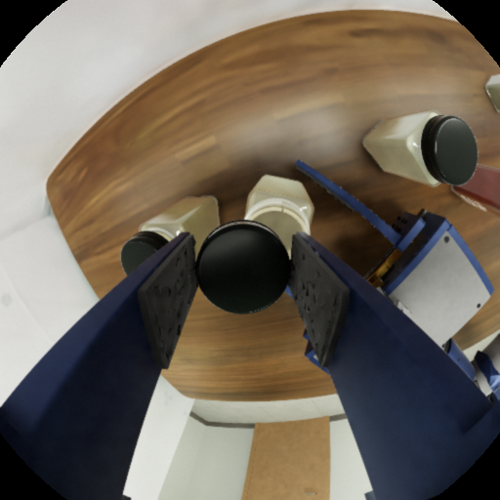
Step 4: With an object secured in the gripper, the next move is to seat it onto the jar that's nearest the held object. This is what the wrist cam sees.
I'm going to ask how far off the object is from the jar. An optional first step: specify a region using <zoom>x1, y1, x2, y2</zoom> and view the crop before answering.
<zoom>140, 160, 340, 360</zoom>
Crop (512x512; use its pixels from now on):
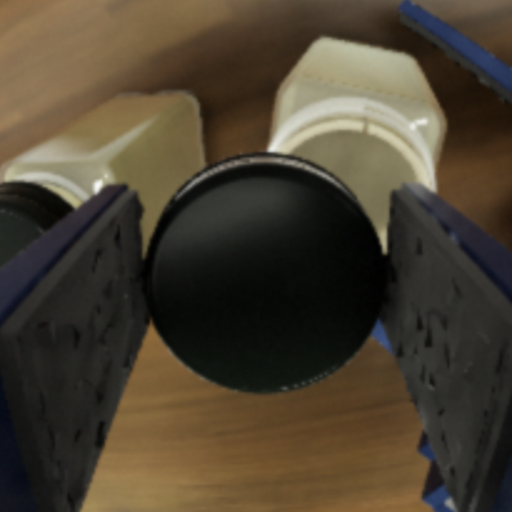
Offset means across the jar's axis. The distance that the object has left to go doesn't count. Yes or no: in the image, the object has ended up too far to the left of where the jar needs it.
Yes
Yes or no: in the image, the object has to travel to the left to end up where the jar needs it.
No
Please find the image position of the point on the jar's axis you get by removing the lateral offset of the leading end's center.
(341, 245)
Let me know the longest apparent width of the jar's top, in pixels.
174 px
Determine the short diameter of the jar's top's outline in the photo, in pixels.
159 px
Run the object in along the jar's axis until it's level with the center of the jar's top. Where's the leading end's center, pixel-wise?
(279, 223)
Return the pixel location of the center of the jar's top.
(345, 204)
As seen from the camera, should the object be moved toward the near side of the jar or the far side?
near
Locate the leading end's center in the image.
(264, 265)
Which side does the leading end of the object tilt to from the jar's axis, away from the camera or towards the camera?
Away
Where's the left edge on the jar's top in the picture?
(259, 184)
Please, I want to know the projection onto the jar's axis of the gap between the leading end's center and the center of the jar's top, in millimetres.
17 mm
